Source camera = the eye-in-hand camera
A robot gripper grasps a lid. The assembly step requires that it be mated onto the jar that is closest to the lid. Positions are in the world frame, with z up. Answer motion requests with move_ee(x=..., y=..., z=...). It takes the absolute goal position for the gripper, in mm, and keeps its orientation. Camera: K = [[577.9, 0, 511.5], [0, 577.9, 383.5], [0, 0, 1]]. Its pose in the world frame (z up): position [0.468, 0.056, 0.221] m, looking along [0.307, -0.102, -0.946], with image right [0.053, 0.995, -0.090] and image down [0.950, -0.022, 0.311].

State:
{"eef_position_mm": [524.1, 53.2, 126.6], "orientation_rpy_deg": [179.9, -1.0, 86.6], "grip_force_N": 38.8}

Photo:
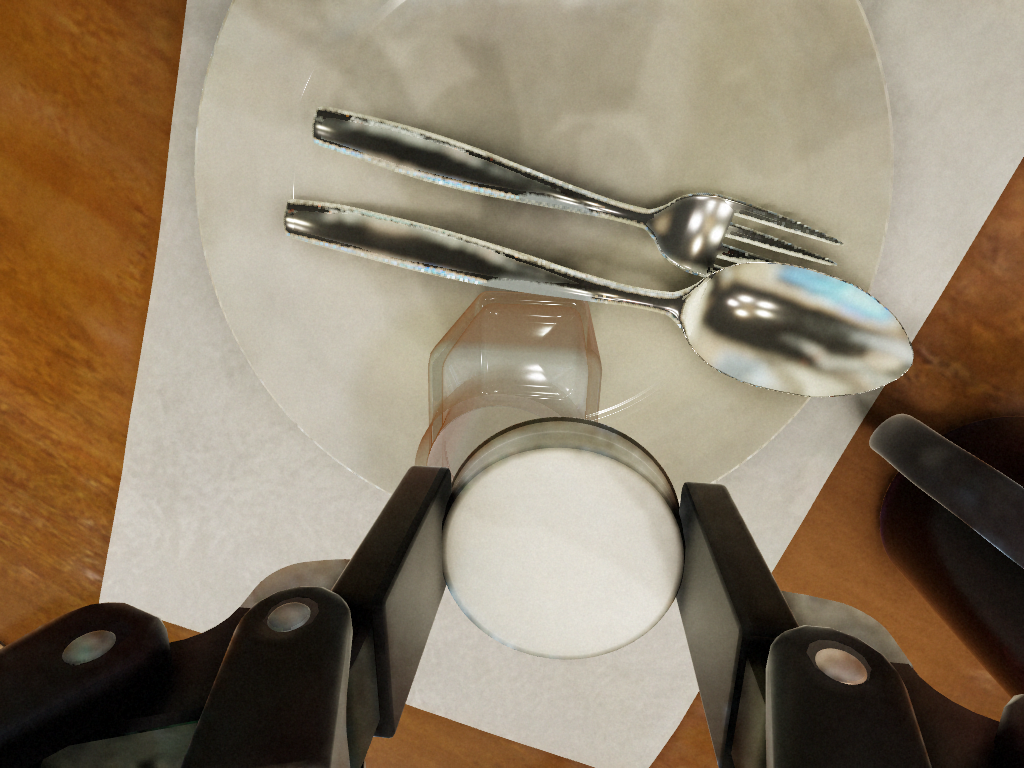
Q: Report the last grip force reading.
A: 38.8 N
